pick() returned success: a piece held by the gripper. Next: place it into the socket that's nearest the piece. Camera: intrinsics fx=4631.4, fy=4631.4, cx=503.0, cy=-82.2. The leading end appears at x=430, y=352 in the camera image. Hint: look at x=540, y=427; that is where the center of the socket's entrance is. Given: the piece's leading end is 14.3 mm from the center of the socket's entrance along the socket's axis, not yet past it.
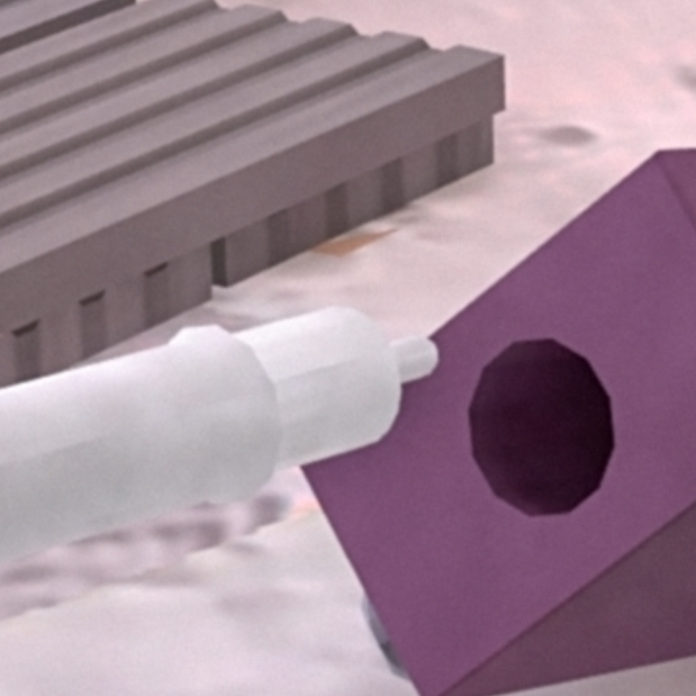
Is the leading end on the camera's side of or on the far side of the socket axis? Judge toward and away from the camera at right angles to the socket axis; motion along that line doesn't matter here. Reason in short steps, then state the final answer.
Leading end at x=430, y=352, socket at x=540, y=427
Gap along the axis ≈ 14.3 mm
Pushed straight in, it lands at x=551, y=340
Its miss has a component of 20.5 px towards the camera
Scale that way ≈ 11.57 px/mm
Offset = 20.5 / 11.57 = 1.8 mm
Final answer: Camera's side
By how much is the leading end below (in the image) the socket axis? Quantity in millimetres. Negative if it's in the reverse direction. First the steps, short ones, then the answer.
Leading end at x=430, y=352, socket at x=540, y=427
Gap along the axis ≈ 14.3 mm
Pushed straight in, it lands at x=551, y=340
Its miss has a component of 85.2 px up in the image
Scale that way ≈ 14.24 px/mm
Offset = 85.2 / 14.24 = 6.0 mm
Final answer: -6.0
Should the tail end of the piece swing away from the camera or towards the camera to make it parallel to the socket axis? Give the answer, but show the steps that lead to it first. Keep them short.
If it were straight, the piece would be seen about 37° from end-on
It's seen about 43° from end-on
Its tail end leans 43 - 37 = 6° away from the camera, so its leading end points towards the camera
Final answer: Towards
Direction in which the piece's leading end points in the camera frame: [0.65, -0.12, 0.75]
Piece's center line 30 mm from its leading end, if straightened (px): x=146, y=380
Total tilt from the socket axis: 9 deg
